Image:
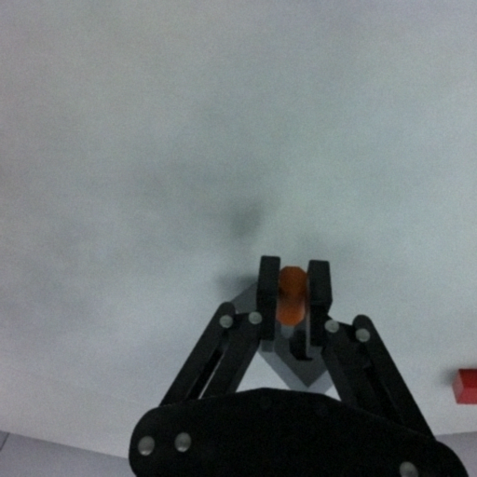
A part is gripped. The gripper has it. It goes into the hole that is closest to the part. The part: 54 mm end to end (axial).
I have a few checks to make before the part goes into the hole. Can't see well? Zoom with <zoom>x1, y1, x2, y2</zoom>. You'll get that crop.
<zoom>220, 260, 330, 370</zoom>
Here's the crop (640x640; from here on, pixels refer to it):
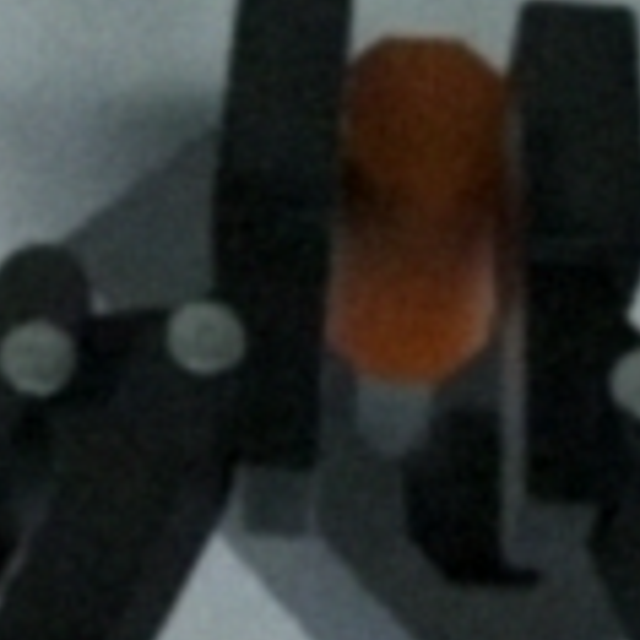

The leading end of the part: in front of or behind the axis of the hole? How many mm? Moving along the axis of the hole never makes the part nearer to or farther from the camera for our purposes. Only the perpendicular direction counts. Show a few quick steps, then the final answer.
Leading end at (389,447), hole at (490,494)
Gap along the axis ≈ 2.2 mm
Pushed straight in, it lands at (390,458)
Its miss has a component of 38.9 px away from the viewer
Scale that way ≈ 10.7 px/mm
Offset = 38.9 / 10.7 = 3.6 mm
Answer: behind, 3.6 mm

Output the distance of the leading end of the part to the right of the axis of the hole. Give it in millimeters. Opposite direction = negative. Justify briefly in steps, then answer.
Leading end at (389,447), hole at (490,494)
Gap along the axis ≈ 2.2 mm
Pushed straight in, it lands at (390,458)
Its miss has a component of 97.3 px to the left
Scale that way ≈ 11.34 px/mm
Offset = 97.3 / 11.34 = 8.6 mm
Answer: -8.6

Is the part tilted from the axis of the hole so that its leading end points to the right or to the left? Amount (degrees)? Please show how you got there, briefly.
Leading end at (389,447)
50 mm back along its center line: (419,142)
If it were straight, that would be at (355,138)
The difference has a component of 63.7 px to the right
At about 14.3 px/mm, that's 63.7 / 14.3 = 4.5 mm
Its back end leans asin(4.5 / 50) = 5° that way, so its leading end points to the left
Answer: left, 5°

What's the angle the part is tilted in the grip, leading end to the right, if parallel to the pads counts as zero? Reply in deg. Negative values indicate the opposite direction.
1

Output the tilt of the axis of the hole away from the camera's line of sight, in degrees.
24°

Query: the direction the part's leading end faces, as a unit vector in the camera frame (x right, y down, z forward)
[0.06, 0.65, 0.76]
